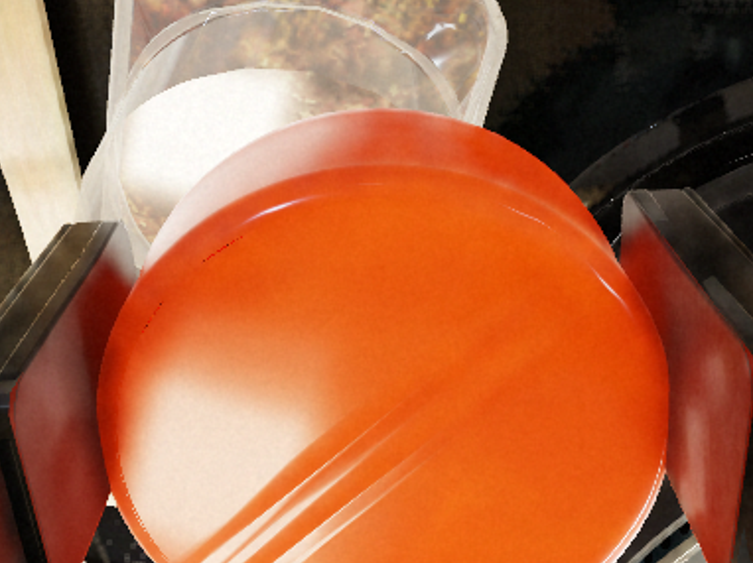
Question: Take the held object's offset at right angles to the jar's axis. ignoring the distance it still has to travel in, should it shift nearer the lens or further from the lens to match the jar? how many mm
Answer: nearer the lens, 4.8 mm
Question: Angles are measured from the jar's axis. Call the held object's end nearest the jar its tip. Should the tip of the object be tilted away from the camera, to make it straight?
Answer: No
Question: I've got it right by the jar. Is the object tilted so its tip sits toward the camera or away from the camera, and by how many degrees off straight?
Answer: Tip away from the camera, 11°
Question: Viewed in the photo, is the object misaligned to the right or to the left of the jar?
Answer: Right
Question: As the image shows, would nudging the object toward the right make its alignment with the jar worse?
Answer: Yes
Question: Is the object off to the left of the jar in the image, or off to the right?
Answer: It's off to the right.
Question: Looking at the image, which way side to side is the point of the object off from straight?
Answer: Right
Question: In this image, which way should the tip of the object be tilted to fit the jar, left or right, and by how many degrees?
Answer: Left, 2 degrees
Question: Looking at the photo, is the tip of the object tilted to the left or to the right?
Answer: To the right.
